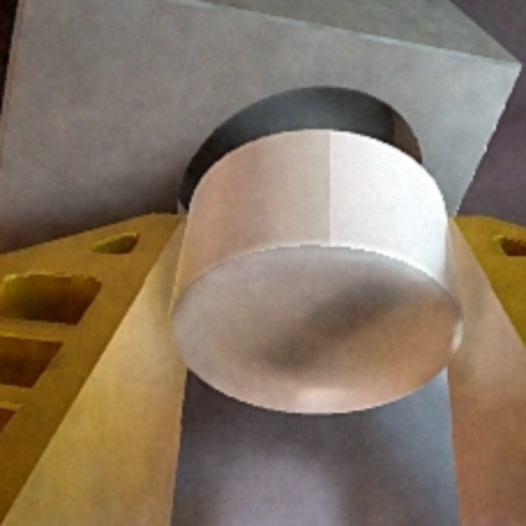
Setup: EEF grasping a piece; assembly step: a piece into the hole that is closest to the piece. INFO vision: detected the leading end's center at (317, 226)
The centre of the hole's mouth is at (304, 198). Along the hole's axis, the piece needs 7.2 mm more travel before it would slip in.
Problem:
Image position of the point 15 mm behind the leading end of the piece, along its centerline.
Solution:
(316, 314)

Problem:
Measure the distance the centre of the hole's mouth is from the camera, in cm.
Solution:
10.7 cm

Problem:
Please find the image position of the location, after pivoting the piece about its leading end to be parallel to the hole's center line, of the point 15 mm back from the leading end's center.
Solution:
(351, 302)

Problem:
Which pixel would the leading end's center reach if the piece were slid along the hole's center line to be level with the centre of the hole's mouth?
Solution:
(303, 196)

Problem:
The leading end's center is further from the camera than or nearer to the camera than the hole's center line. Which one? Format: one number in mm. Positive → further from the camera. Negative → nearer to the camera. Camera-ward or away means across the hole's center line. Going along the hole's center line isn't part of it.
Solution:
-0.5
